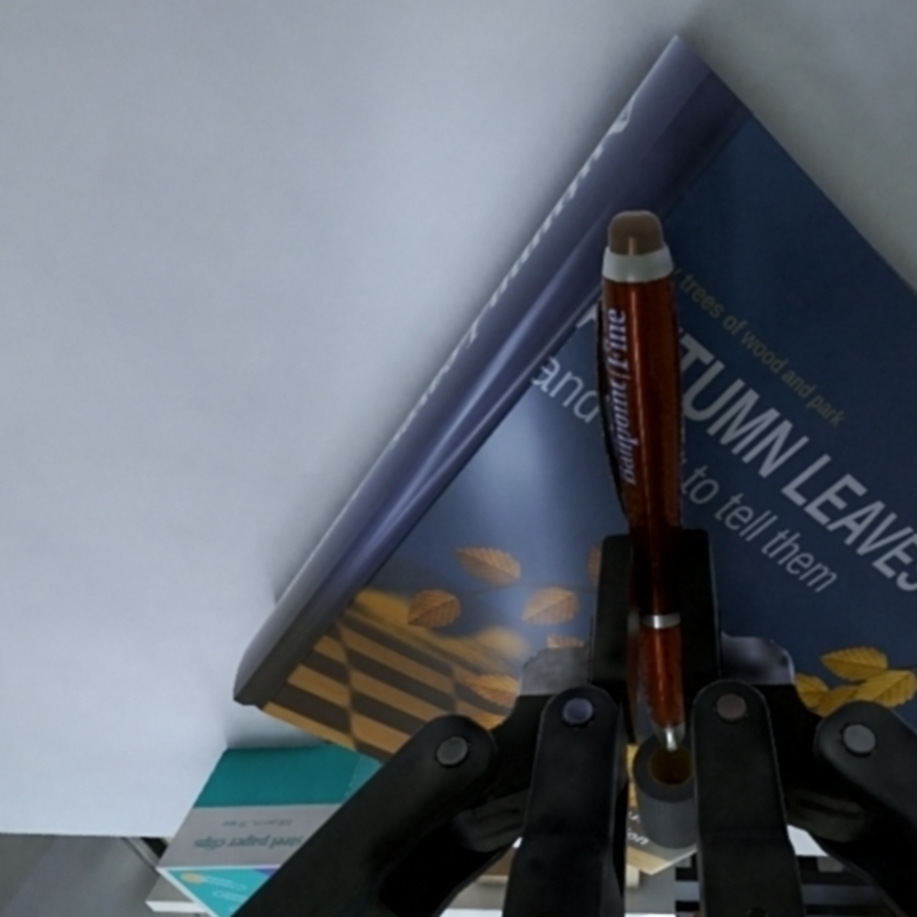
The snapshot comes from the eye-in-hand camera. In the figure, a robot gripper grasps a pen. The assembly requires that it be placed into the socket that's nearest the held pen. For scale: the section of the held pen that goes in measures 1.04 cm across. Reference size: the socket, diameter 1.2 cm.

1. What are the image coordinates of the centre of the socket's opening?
[671, 764]
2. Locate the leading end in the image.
[670, 745]
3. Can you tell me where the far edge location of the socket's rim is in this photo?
[670, 745]
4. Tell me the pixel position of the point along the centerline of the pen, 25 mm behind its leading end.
[666, 687]
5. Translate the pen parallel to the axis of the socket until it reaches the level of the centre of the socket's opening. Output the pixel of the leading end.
[671, 751]
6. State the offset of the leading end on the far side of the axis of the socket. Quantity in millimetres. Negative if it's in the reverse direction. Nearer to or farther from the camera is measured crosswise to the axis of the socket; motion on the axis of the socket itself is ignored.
4
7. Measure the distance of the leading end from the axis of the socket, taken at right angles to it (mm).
4
